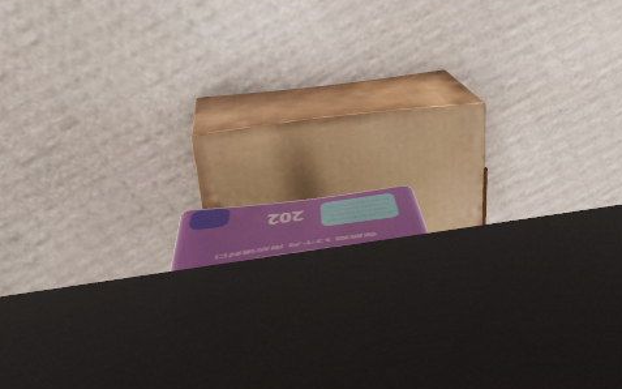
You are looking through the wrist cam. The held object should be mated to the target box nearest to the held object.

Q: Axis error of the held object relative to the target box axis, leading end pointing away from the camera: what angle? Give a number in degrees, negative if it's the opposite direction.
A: -4
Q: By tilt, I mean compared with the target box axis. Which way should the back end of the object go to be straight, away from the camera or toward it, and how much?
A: Toward the camera, 4 degrees.
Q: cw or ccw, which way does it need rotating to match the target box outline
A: cw
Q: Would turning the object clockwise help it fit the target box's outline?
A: Yes.
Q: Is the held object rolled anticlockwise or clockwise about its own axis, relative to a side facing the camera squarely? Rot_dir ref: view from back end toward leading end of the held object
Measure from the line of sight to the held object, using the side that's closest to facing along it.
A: Anticlockwise
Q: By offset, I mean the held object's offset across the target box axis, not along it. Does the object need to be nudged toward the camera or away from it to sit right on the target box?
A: Away from it
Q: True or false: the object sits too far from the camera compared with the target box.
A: False
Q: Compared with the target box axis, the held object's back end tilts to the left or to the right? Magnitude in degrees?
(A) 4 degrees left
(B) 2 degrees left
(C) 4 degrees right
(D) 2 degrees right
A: A
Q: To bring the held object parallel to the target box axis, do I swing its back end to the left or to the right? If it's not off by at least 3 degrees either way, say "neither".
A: Right
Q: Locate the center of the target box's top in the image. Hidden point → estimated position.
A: [350, 222]
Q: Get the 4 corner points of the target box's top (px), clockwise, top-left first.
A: [189, 132], [489, 100], [487, 298], [221, 335]
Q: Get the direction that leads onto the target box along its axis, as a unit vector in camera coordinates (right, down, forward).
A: [-0.14, -0.34, 0.93]
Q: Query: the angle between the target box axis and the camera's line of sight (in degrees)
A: 29 degrees
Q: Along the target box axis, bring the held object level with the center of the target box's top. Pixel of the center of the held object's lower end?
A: [297, 197]
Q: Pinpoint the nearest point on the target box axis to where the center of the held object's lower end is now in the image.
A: [376, 303]
